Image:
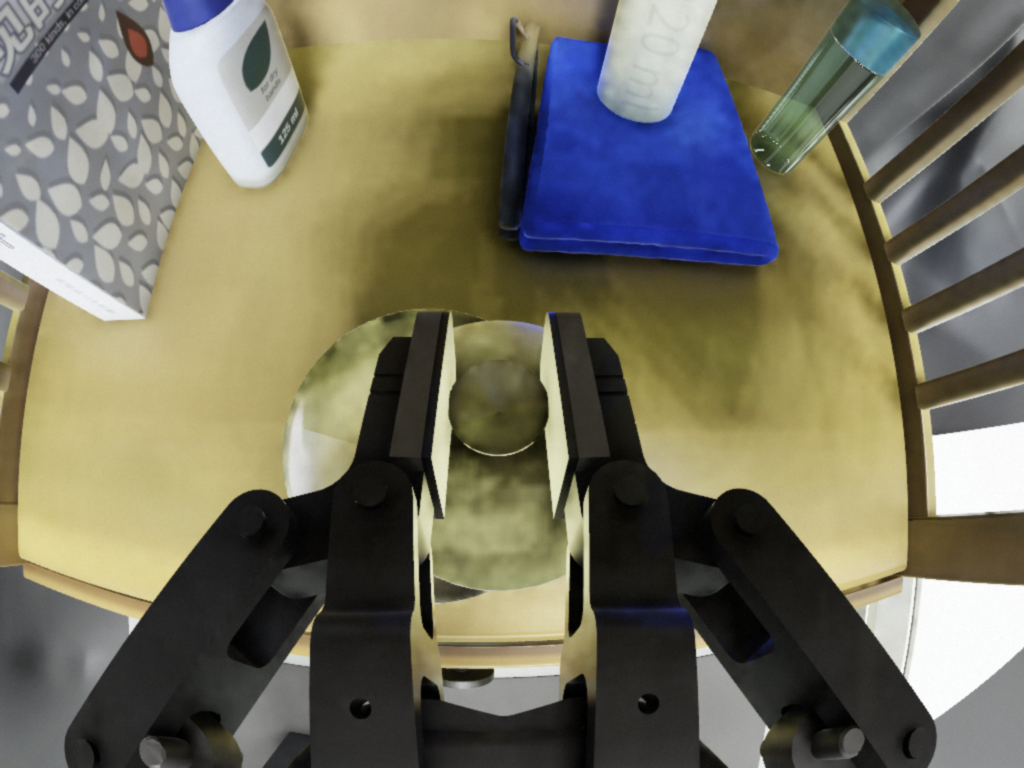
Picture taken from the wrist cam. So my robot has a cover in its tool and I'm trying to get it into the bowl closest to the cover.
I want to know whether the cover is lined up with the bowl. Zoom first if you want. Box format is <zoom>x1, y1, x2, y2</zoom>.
<zoom>210, 178, 800, 768</zoom>
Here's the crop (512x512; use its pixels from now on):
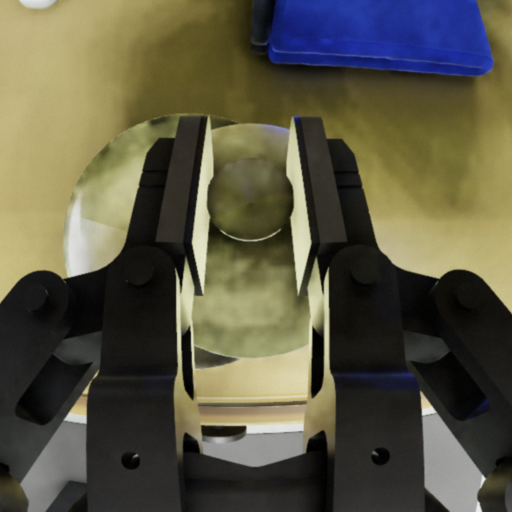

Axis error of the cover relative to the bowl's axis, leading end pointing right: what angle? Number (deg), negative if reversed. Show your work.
Leading end at (250, 232)
20 mm back along its center line: (250, 210)
If it were straight, that would be at (255, 225)
The difference has a component of 5.4 px left
At about 3.96 px/mm, that's 5.4 / 3.96 = 1.4 mm
Its tail end leans asin(1.4 / 20) = 4° that way, so its leading end points right
So: +4

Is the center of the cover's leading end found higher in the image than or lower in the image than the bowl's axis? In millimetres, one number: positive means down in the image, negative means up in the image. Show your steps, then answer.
Leading end at (250, 232), bowl at (184, 238)
Gap along the axis ≈ 15.9 mm
Pushed straight in, it lands at (248, 236)
Its miss has a component of 3.6 px up in the image
Scale that way ≈ 2.95 px/mm
Offset = 3.6 / 2.95 = 1.2 mm
So: -1.2

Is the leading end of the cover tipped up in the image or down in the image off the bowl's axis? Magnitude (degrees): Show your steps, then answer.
Leading end at (250, 232)
20 mm back along its center line: (250, 210)
If it were straight, that would be at (255, 225)
The difference has a component of 15.7 px up in the image
At about 3.93 px/mm, that's 15.7 / 3.93 = 4.0 mm
Its tail end leans asin(4.0 / 20) = 12° that way, so its leading end points down in the image
So: 12° down

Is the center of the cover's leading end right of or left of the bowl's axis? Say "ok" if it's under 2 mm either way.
right

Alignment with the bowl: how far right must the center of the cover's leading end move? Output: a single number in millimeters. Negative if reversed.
-21.5
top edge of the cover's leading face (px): (251, 125)
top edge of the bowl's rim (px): (189, 121)
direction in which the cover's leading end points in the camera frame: [-0.02, 0.41, 0.91]
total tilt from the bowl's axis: 12°
